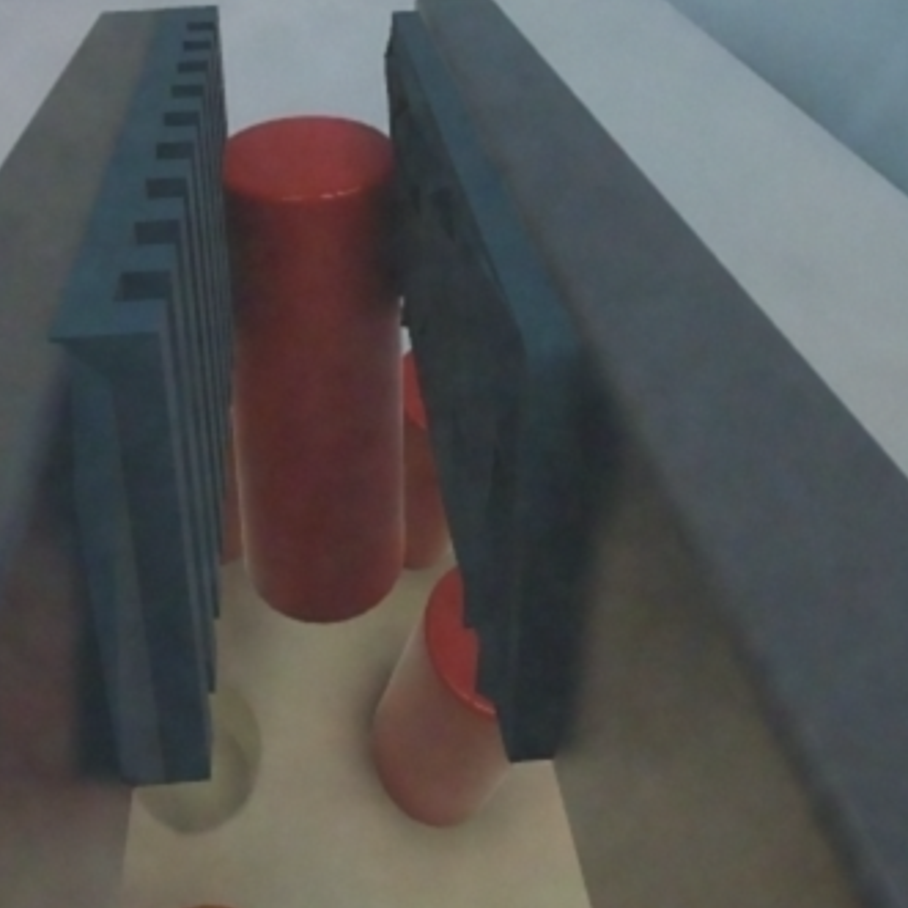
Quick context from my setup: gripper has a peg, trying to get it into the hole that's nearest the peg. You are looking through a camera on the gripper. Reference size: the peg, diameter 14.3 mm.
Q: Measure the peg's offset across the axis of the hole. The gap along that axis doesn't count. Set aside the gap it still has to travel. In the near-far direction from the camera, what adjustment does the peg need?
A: Move it nearer the camera.
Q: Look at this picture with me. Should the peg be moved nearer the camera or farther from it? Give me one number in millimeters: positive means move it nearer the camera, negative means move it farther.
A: +5.4 mm
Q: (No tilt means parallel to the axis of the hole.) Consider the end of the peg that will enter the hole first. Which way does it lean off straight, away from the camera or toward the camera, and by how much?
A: Toward the camera, 14°
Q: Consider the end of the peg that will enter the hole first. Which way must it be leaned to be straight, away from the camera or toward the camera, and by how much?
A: Away from the camera, 14°
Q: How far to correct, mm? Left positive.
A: 7.5 mm
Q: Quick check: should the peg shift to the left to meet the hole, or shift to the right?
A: It should shift to the left.
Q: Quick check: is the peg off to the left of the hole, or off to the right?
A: It's off to the right.
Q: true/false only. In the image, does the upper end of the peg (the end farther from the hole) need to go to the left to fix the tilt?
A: false
